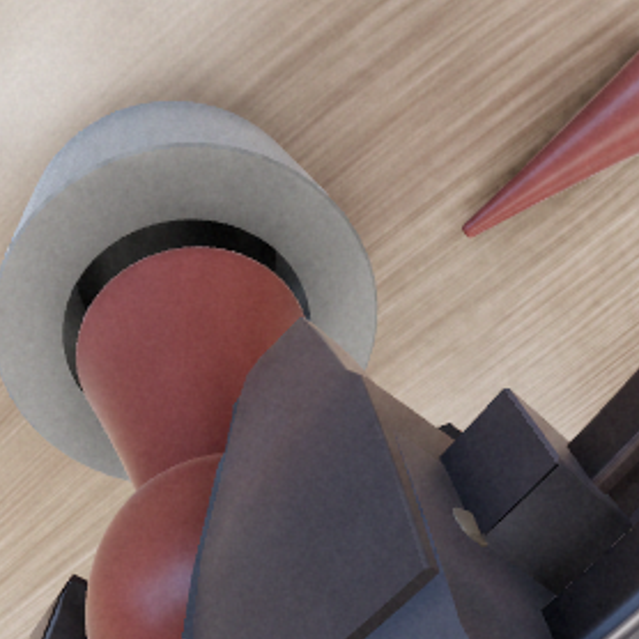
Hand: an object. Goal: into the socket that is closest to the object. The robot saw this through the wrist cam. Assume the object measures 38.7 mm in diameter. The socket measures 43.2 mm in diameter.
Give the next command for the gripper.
It's lined up and straight, so push it straight in.
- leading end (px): (192, 350)
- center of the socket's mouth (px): (188, 338)
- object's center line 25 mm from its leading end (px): (211, 439)
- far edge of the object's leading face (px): (207, 439)
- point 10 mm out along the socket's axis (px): (193, 367)
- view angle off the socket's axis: 28°
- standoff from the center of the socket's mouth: 4.1 mm
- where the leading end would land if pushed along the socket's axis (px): (190, 338)
